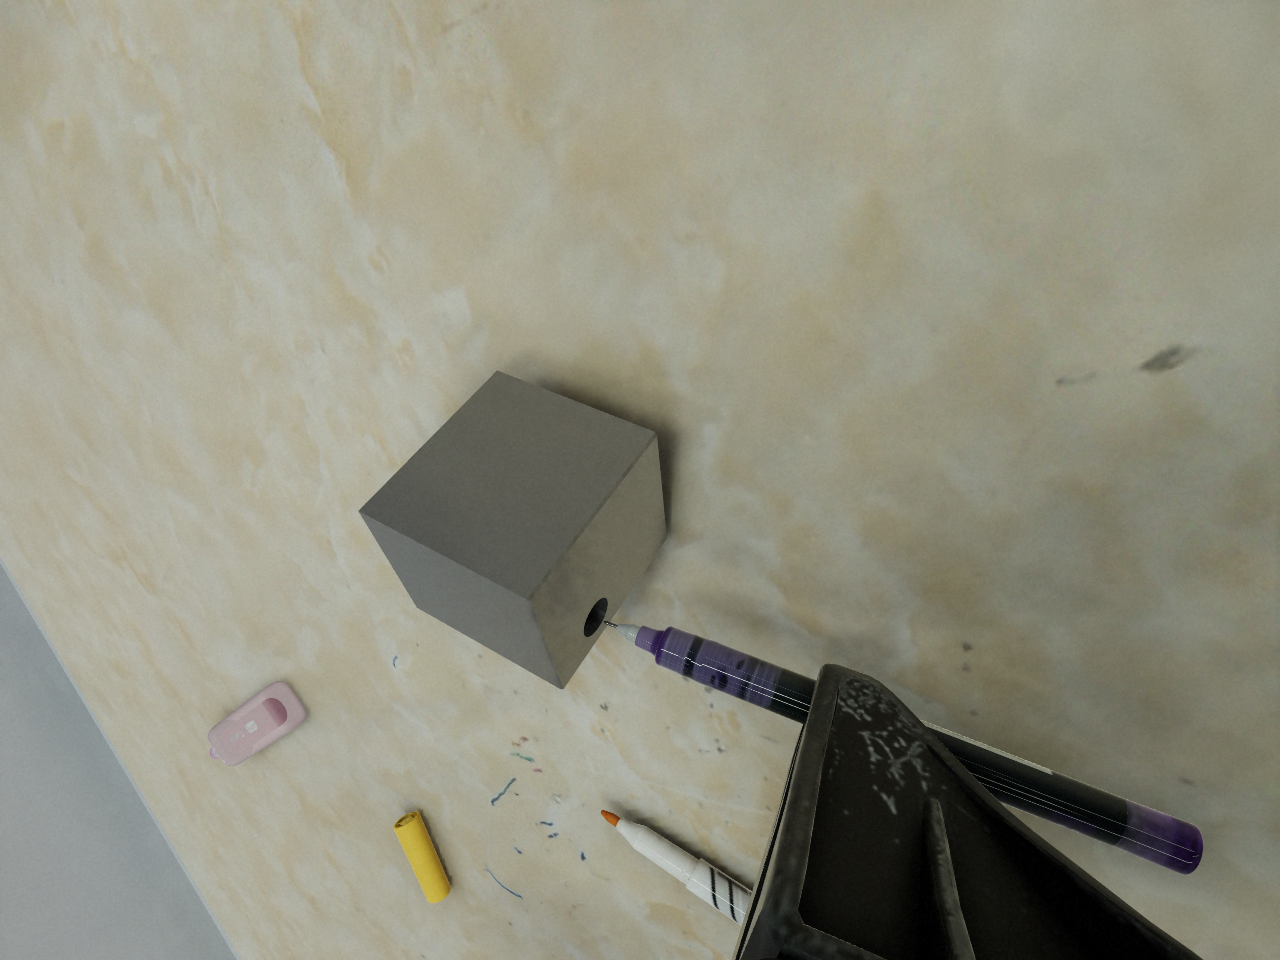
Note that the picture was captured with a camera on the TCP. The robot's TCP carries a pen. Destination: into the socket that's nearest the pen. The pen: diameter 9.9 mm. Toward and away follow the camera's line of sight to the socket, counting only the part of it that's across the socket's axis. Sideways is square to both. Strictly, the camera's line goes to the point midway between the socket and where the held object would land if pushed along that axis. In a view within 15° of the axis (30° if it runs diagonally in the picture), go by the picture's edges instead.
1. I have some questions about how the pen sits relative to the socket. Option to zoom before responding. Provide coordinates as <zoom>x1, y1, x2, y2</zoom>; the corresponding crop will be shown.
<zoom>520, 540, 730, 750</zoom>
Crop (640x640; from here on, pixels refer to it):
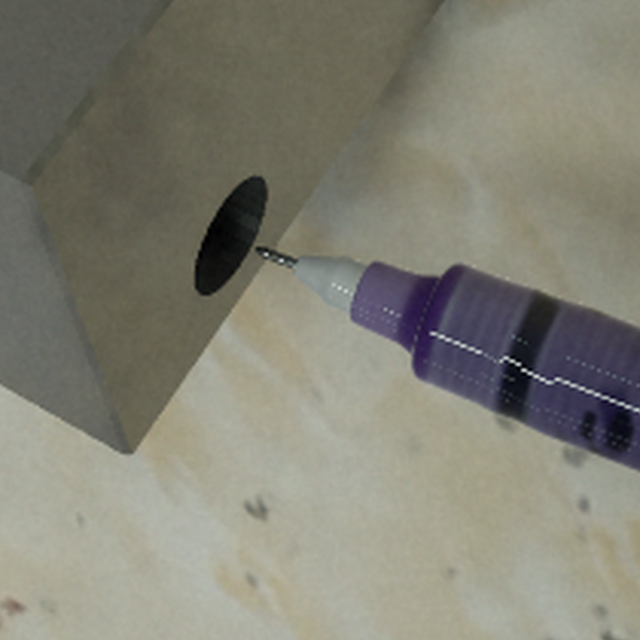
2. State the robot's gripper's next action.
Swing the pen's back end 6 deg toward the bottom of the picture and 6 deg toward the viewer, pivoting on its leading end. Shift the pen 8.4 mm away from the viewer. Then push it straight in.
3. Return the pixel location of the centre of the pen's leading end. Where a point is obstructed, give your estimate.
[255, 249]
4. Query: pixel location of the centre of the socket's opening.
[231, 235]
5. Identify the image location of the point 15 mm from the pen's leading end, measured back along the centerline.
[437, 319]
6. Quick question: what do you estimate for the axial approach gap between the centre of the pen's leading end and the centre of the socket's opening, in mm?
5.5 mm
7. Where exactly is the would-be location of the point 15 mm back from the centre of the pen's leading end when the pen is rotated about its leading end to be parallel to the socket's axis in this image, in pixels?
[424, 336]
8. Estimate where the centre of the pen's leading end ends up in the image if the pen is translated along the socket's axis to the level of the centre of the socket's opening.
[196, 218]
